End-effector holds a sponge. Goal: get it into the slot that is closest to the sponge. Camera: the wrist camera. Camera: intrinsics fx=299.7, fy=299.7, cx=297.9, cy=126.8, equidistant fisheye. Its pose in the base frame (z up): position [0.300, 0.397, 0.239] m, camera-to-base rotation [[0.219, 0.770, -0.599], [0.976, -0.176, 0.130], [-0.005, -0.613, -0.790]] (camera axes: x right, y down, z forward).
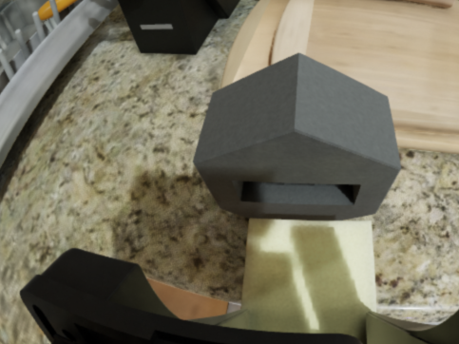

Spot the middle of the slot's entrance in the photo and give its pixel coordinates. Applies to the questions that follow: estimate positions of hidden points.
[296, 194]

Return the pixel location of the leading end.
[310, 226]

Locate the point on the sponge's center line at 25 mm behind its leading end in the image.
[309, 268]

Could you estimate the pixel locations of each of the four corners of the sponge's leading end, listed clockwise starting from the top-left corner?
[248, 217], [372, 219], [363, 232], [254, 230]

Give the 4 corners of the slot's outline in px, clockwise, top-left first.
[231, 180], [361, 184], [353, 205], [240, 201]

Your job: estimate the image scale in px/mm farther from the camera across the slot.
0.7

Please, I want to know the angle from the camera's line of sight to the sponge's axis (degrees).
72

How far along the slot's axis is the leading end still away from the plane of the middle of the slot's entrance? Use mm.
18.2 mm

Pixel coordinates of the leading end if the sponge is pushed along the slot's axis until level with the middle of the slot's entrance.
[310, 198]

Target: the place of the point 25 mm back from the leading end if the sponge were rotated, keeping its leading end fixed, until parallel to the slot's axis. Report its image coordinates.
[308, 268]

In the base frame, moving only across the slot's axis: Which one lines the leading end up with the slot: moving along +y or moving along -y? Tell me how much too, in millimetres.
8.3 mm -y

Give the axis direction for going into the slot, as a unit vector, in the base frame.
[-0.97, 0.26, 0.00]

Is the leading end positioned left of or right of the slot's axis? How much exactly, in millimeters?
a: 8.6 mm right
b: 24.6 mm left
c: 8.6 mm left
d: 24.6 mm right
a

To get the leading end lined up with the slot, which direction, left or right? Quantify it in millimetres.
8.6 mm left

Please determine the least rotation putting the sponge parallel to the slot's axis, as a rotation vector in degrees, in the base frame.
[0, 0, 0]

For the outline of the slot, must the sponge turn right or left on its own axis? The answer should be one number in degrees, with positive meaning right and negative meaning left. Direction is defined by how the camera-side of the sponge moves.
0

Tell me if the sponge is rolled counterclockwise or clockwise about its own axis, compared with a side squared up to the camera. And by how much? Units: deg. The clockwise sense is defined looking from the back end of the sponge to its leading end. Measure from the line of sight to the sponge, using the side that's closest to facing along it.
1° clockwise
